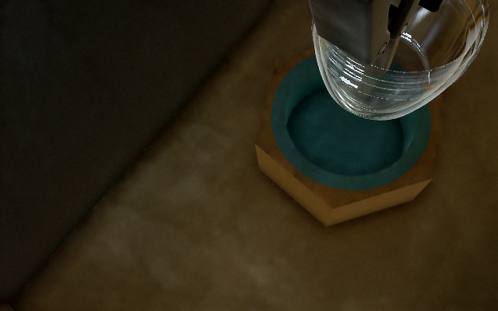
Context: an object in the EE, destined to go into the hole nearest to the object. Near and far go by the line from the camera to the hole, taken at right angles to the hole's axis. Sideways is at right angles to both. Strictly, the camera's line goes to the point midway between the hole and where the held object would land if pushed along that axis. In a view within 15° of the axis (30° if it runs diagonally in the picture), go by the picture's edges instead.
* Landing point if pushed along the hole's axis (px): [372, 84]
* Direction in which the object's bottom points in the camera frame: [0.05, 0.38, 0.92]
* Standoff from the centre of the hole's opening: 12 mm
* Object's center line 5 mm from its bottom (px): [377, 70]
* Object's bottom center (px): [375, 74]
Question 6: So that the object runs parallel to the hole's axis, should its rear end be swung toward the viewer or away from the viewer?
Toward
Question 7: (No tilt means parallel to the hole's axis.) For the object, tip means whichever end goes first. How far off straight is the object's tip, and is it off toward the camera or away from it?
2°, toward the camera
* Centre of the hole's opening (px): [349, 114]
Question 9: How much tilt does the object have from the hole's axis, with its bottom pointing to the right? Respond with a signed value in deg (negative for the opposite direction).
-1
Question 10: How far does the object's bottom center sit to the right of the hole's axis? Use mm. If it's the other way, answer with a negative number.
8
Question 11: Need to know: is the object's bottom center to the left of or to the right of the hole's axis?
Right
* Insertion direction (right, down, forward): [0.08, 0.36, 0.93]
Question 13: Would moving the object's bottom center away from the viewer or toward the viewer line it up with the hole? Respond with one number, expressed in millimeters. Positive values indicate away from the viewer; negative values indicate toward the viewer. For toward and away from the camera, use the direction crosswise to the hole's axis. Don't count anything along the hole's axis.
-25
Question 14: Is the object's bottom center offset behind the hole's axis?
Yes
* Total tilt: 2 deg
